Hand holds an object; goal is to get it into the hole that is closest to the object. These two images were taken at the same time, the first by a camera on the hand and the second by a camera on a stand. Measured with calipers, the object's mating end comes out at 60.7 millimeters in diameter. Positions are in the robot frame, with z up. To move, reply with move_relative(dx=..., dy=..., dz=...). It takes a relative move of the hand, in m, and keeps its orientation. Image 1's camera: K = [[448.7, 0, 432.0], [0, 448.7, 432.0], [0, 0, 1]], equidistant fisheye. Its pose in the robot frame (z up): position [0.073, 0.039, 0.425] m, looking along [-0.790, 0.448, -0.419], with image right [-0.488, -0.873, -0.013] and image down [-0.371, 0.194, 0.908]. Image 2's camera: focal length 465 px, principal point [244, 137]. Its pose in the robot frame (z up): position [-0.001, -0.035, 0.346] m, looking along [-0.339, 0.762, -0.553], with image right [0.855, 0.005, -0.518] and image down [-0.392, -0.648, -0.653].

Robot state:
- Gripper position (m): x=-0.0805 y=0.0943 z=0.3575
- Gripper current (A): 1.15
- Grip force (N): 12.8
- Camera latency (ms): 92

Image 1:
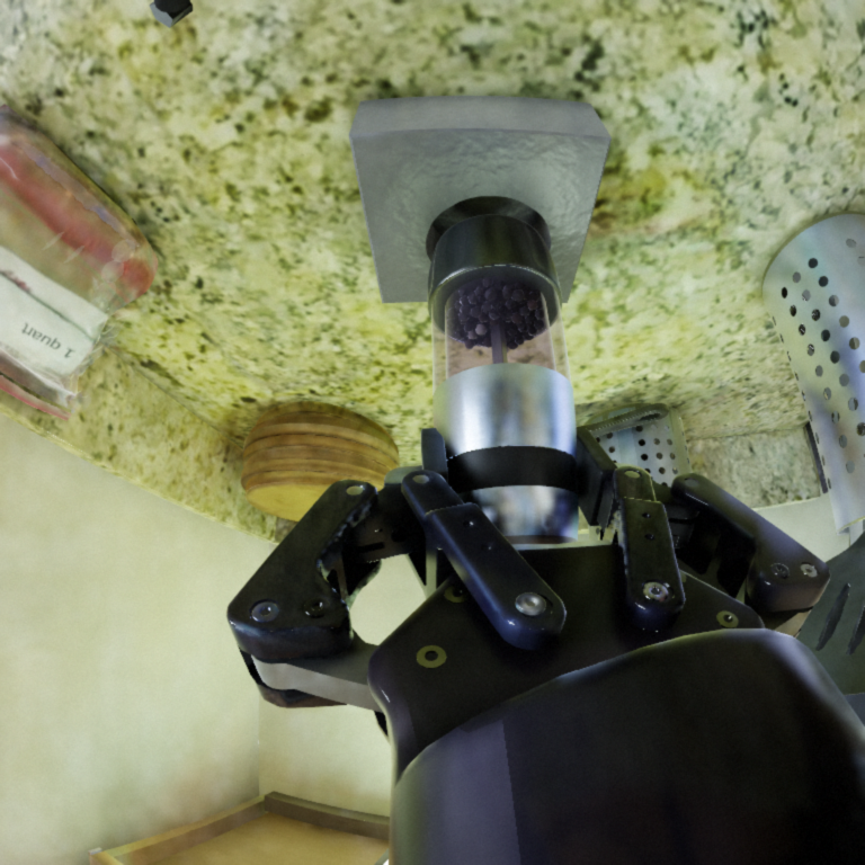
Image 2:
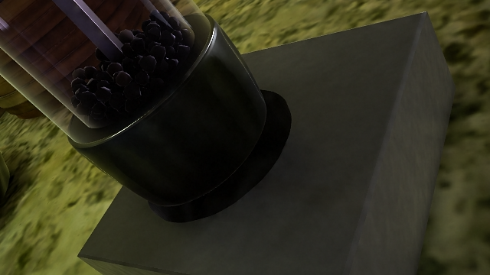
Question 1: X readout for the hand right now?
-0.0805

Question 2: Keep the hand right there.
move_relative(dx=0.0000, dy=0.0000, dz=0.0000)

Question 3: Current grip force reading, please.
12.8 N

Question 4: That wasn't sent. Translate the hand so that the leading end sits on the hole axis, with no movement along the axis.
move_relative(dx=0.0026, dy=-0.0007, dz=0.0000)
